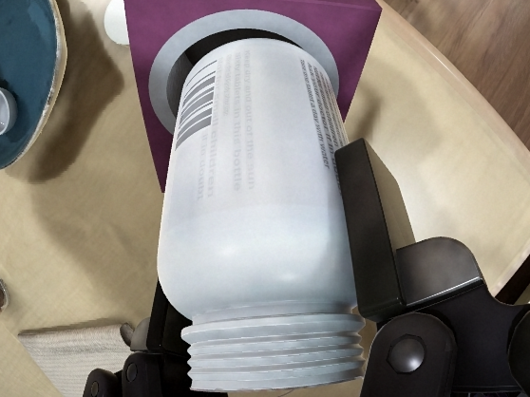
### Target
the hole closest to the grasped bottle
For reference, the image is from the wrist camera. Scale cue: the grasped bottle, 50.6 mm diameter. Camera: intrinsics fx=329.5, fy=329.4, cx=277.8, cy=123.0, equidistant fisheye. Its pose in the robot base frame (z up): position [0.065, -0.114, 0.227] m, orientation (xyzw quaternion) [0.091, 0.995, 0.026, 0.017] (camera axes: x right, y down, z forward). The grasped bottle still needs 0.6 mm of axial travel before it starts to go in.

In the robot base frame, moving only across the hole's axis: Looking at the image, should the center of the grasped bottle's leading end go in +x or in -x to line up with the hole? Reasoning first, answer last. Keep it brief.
Move right ≈ -4.3 mm, along [-0.99, 0.12, -0.11]
Move away from the camera ≈ -0.1 mm, along [0.16, 0.72, -0.67]
x: -4.3 × -0.99 + -0.1 × 0.16 = 4.2 mm
So: +x
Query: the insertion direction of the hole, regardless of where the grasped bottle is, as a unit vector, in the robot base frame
[0.00, -0.68, -0.73]
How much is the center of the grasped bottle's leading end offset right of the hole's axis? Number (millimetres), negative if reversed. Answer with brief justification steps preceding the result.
Leading end at (256, 98), hole at (244, 97)
Gap along the axis ≈ 0.6 mm
Pushed straight in, it lands at (256, 96)
Its miss has a component of 12.6 px right
Scale that way ≈ 2.91 px/mm
Offset = 12.6 / 2.91 = 4.3 mm
So: 4.3
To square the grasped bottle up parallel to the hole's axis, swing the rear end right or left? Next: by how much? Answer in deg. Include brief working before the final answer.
Leading end at (256, 98)
50 mm back along its center line: (265, 233)
If it were straight, that would be at (269, 232)
The difference has a component of 3.4 px left
At about 4.09 px/mm, that's 3.4 / 4.09 = 0.8 mm
Its rear end leans asin(0.8 / 50) = 1° that way, so its leading end points right
So: right, 1 degree
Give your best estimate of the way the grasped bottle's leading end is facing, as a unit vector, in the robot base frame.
[-0.02, -0.68, -0.73]
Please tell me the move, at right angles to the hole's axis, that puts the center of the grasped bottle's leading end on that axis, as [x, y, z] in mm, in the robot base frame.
[4.2, -0.6, 0.6]
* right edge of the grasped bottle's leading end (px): (327, 94)
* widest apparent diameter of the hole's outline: 155 px
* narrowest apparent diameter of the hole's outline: 119 px
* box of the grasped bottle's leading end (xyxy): [185, 36, 328, 144]
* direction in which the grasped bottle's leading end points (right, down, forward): [-0.08, -0.71, 0.69]
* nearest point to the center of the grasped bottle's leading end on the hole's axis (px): (244, 98)
